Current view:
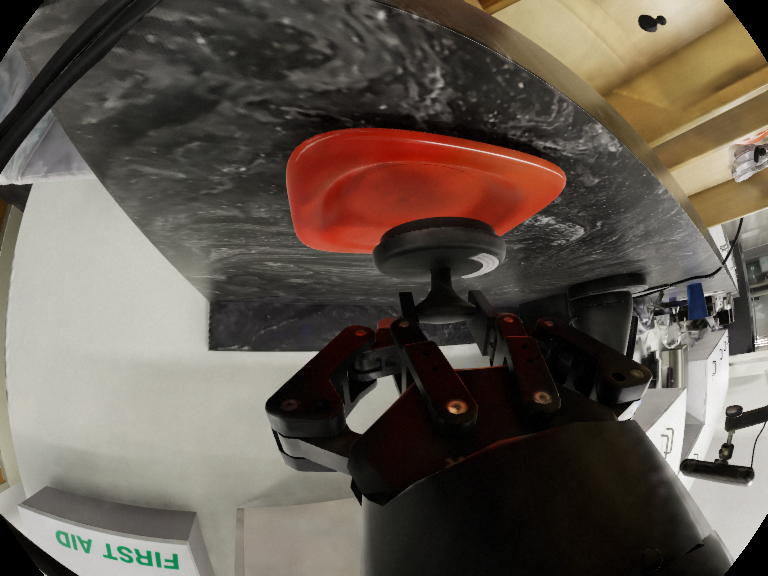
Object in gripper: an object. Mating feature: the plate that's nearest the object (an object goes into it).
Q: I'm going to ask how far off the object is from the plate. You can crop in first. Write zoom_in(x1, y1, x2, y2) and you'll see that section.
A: zoom_in(190, 50, 620, 480)
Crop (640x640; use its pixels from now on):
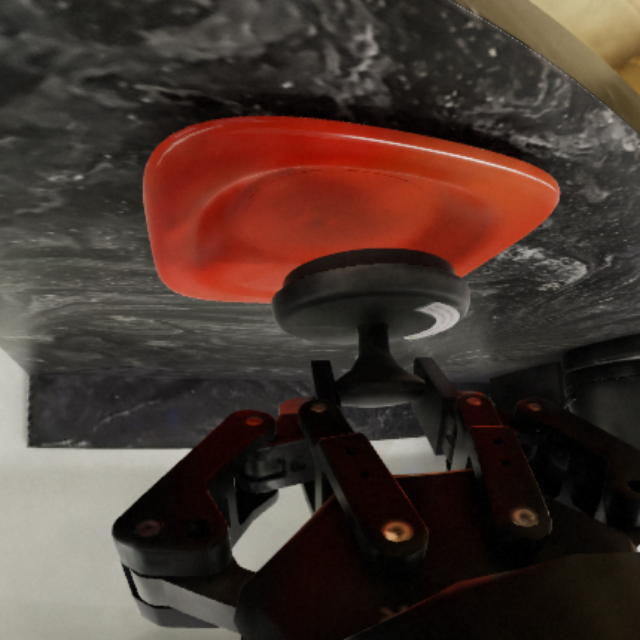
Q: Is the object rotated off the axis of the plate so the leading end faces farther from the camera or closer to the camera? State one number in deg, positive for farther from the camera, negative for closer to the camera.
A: 1
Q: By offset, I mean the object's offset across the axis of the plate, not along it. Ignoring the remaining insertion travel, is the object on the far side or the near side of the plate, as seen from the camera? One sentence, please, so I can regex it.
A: It is on the near side.
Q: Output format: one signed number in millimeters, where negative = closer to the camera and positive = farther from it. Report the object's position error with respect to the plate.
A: -7
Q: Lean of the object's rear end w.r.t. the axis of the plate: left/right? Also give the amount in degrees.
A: Left, 1 deg
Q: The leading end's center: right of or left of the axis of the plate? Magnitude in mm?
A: Right, 12 mm
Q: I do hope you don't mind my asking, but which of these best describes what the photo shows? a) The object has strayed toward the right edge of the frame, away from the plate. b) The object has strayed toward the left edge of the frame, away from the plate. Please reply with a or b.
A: a
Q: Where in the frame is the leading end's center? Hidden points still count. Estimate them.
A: [369, 284]
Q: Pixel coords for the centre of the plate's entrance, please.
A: [336, 253]
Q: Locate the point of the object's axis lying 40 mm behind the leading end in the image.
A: [376, 387]
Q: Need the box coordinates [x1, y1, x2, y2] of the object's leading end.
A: [282, 247, 454, 309]
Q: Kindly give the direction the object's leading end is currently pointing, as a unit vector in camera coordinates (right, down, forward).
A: [-0.03, -0.98, 0.20]
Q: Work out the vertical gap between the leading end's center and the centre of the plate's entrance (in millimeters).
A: 17 mm
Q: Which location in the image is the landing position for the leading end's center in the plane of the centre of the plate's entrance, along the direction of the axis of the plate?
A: [365, 243]
